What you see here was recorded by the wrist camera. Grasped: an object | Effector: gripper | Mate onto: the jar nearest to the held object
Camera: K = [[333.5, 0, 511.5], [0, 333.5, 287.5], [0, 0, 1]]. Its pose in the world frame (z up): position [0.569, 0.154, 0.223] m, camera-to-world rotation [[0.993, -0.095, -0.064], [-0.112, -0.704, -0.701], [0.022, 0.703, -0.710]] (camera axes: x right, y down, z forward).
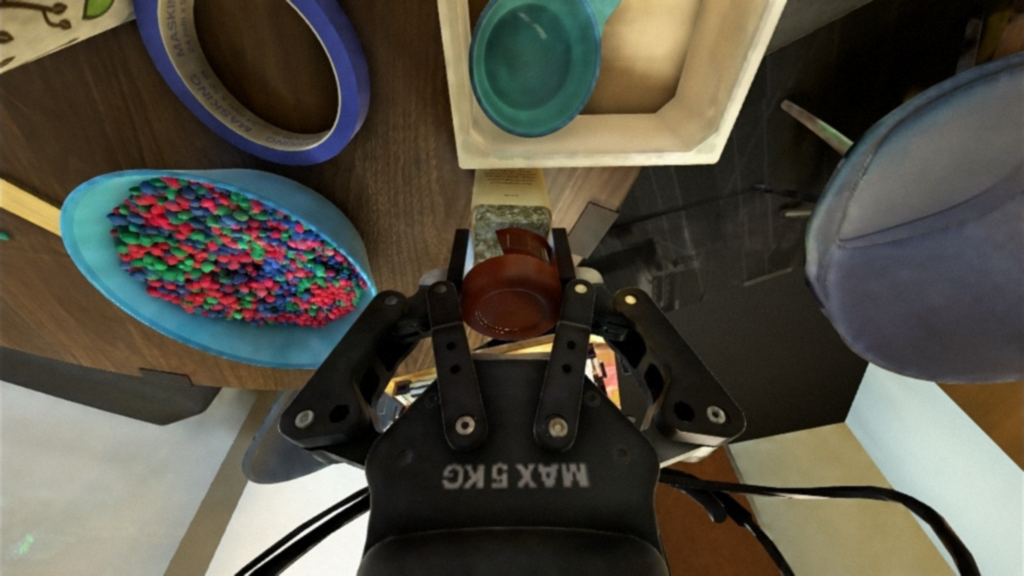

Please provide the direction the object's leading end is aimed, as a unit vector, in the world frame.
[0.02, 0.05, -1.00]

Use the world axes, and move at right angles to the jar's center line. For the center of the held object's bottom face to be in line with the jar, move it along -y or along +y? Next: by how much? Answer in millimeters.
4.4 mm -y

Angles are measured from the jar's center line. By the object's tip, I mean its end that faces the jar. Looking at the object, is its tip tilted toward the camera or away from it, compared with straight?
toward

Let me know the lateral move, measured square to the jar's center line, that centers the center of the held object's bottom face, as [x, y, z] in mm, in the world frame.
[-0.2, -4.4, 0.0]

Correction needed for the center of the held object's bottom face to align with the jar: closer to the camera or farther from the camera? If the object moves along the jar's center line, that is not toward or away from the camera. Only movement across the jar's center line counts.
farther

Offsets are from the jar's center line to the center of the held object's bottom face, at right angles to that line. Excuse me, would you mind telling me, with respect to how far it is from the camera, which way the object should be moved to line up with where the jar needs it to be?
Farther from the camera
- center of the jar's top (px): (511, 276)
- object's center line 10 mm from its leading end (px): (511, 308)
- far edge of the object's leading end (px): (512, 320)
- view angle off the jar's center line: 42.8°
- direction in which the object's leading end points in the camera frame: [-0.01, -0.74, 0.67]
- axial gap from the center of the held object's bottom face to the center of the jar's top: 14.0 mm
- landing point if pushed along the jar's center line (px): (511, 270)
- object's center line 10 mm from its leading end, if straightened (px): (512, 307)
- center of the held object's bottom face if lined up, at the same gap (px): (512, 297)
